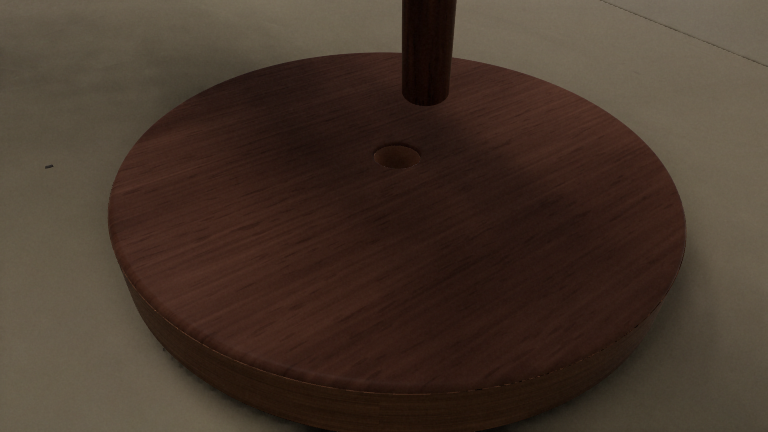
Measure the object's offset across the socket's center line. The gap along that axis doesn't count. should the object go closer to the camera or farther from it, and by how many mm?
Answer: closer to the camera, 2.6 mm
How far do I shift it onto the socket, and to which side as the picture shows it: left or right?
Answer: 6.4 mm to the left
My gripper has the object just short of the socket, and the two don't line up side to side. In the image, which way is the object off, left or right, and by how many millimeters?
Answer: Right, 6.4 mm
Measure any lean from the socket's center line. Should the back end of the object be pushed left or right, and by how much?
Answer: Right, 2°
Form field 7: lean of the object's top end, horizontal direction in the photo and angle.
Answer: Left, 2°
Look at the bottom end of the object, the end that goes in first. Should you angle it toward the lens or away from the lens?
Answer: toward
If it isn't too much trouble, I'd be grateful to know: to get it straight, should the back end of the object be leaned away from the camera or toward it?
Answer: Away
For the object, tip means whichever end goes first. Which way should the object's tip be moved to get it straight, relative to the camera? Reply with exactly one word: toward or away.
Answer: toward
